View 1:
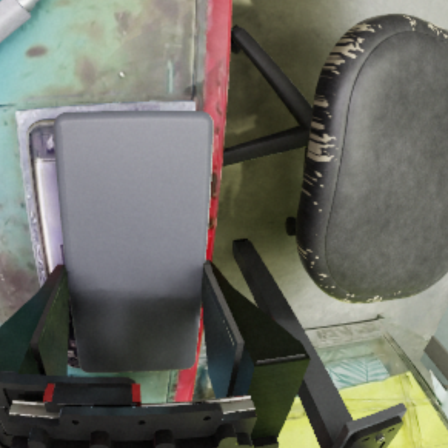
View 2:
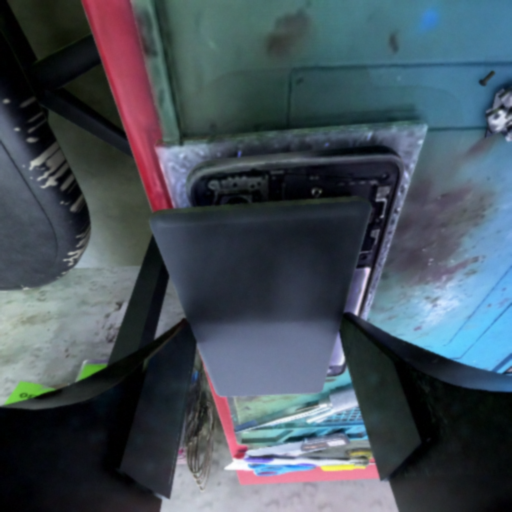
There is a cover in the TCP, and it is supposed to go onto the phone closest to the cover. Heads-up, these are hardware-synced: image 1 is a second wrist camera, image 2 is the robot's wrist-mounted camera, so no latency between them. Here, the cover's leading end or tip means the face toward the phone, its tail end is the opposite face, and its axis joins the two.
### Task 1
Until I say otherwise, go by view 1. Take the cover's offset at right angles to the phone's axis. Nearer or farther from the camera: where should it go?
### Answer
nearer
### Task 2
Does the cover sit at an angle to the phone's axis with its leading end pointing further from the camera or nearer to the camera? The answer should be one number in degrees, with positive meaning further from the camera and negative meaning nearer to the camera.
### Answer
1
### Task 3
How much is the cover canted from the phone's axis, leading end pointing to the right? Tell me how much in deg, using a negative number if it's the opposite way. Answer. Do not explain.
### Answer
-1
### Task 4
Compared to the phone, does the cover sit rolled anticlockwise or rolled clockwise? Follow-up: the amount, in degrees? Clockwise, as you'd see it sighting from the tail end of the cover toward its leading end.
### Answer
clockwise, 1°
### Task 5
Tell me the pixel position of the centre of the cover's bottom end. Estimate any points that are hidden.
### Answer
(135, 265)
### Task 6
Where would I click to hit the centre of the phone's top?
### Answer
(106, 243)
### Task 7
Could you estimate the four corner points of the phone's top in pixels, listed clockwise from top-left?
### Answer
(32, 160), (170, 155), (169, 311), (56, 312)
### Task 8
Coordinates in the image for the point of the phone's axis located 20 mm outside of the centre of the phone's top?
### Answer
(103, 263)
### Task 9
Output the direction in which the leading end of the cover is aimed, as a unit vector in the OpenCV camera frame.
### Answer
[-0.05, -0.35, 0.94]
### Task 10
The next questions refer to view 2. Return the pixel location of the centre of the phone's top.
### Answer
(293, 331)
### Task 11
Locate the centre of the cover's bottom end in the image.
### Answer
(265, 331)
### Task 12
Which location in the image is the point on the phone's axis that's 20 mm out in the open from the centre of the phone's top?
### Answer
(299, 367)
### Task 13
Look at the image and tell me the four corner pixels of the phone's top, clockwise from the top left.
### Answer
(218, 279), (373, 267), (344, 366), (241, 373)
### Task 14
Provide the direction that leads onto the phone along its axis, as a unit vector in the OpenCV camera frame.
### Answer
[-0.04, -0.69, 0.72]
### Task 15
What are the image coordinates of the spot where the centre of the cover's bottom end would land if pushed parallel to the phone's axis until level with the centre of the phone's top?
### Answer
(264, 322)
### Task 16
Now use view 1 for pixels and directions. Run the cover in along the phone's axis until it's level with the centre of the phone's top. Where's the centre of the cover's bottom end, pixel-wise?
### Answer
(135, 260)
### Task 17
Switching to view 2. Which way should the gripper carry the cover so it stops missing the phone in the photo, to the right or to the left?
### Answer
It should carry it to the right.
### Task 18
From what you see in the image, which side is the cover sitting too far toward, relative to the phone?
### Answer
The left
